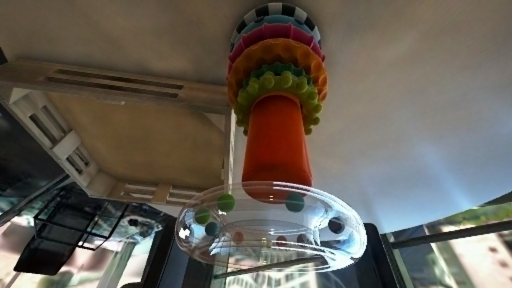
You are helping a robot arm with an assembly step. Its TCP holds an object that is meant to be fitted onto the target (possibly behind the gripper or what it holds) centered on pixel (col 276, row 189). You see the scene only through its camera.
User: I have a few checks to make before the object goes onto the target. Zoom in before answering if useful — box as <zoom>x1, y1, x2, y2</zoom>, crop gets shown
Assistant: <zoom>190, 78, 400, 288</zoom>
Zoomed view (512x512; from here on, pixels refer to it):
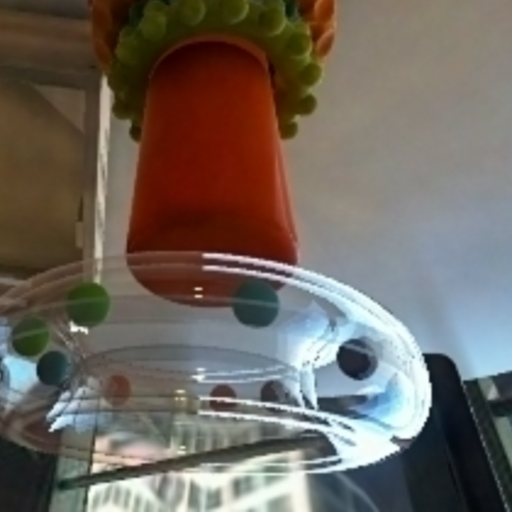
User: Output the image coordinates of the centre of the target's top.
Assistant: (211, 271)
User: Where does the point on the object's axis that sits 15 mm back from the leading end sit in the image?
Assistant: (188, 409)
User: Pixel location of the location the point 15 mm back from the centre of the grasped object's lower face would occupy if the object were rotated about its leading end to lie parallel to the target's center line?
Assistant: (188, 407)
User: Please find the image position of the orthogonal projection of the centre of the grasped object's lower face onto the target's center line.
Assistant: (212, 332)
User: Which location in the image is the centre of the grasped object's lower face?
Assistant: (190, 330)
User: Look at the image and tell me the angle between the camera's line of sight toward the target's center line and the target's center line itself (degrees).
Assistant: 58
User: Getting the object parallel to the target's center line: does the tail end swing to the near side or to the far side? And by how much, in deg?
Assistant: 6° to the near side
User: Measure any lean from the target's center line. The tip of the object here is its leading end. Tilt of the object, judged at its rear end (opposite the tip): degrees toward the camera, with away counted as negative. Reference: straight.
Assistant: -6°
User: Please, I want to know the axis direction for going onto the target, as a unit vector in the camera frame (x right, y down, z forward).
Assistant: [0.06, -0.71, 0.70]
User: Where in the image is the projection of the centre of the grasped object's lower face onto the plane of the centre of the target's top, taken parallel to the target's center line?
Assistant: (191, 270)
